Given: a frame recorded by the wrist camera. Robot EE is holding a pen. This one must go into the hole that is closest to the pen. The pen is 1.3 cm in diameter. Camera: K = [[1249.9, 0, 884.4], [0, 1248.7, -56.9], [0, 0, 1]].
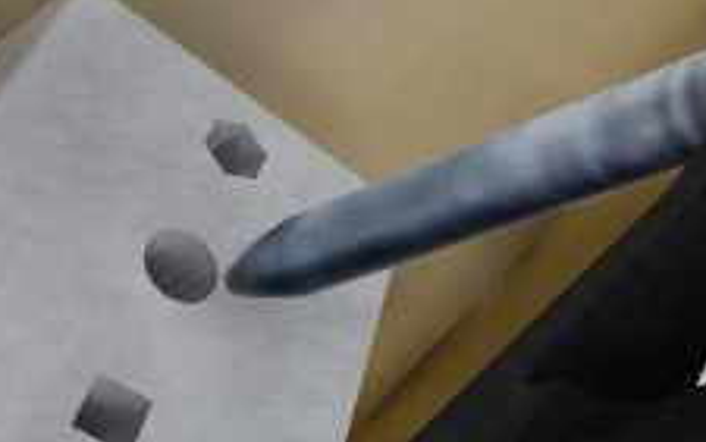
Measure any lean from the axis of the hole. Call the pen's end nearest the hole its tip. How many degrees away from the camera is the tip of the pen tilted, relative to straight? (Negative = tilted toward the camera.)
18°
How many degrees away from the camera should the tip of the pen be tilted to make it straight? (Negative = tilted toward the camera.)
-18°
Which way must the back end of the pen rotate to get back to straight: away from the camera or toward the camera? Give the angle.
Away from the camera, 18°
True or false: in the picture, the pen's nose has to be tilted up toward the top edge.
False
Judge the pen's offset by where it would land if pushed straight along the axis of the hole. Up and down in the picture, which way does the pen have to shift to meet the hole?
Up
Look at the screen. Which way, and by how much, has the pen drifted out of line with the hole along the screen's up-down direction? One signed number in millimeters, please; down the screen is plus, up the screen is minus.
+7 mm
